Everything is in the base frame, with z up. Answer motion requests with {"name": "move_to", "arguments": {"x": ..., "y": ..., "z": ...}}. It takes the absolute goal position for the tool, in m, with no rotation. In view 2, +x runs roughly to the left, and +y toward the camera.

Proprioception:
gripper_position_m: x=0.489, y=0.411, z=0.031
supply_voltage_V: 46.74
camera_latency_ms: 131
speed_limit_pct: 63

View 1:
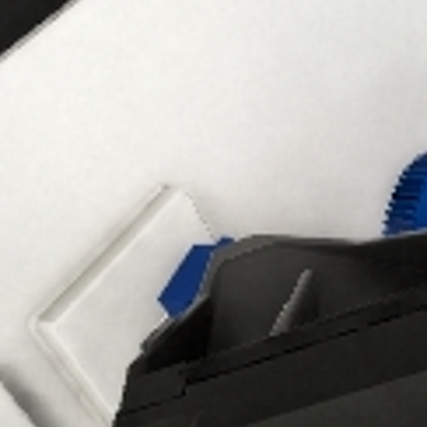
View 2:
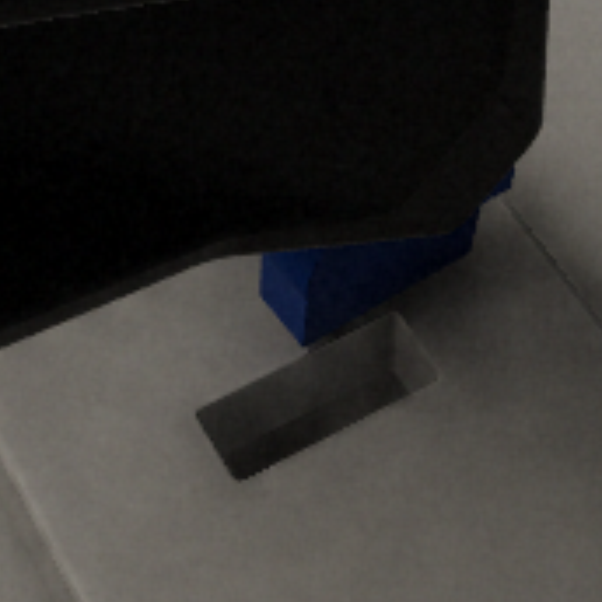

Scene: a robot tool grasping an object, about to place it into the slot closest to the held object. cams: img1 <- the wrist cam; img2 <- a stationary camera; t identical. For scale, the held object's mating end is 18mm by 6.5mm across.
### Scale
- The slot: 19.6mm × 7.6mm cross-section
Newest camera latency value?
131 ms
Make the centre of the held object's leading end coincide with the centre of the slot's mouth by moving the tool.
{"name": "move_to", "arguments": {"x": 0.493, "y": 0.422, "z": 0.030}}
